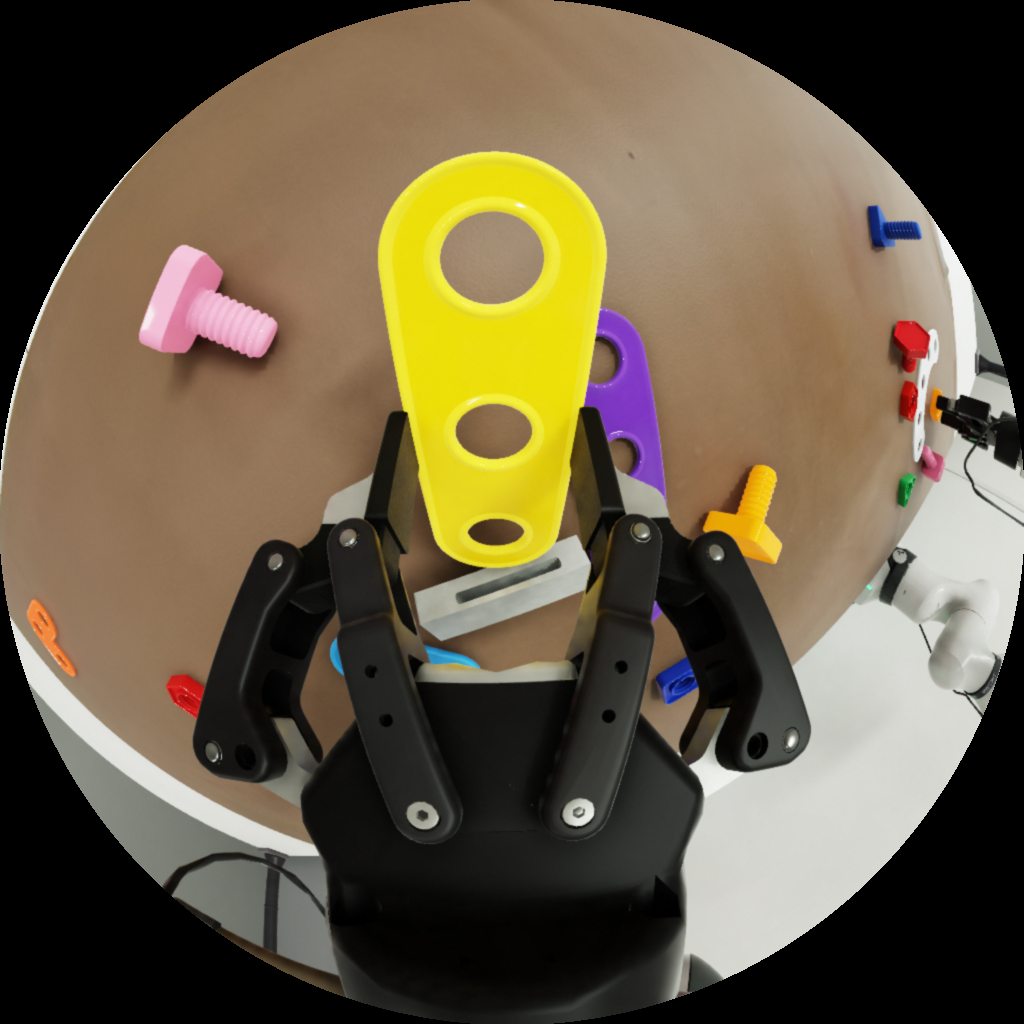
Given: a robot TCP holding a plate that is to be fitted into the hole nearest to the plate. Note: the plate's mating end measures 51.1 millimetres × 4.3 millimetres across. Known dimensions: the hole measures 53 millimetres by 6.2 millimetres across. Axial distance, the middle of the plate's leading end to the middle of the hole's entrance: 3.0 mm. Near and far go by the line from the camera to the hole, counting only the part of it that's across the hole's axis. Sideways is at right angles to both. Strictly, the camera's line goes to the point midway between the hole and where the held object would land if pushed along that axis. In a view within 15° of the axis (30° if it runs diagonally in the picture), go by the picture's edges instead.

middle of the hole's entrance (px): [508, 580]
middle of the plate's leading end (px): [497, 564]
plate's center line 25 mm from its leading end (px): [496, 534]
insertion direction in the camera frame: [0.16, 0.57, 0.80]
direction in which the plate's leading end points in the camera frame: [-0.02, 0.63, 0.78]
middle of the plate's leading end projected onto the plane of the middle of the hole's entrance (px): [498, 567]
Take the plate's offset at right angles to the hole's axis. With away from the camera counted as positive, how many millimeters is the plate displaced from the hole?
8.7 mm
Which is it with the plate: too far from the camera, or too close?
Too far from the camera, 8.7 mm.
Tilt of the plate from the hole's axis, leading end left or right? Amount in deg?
11° left
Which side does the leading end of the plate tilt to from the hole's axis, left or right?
left
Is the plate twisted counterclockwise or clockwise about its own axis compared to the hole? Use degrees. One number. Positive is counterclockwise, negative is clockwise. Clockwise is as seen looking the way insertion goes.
-15
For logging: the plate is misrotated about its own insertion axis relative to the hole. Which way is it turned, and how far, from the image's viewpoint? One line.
clockwise 15 degrees
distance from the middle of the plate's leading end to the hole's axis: 8.9 mm
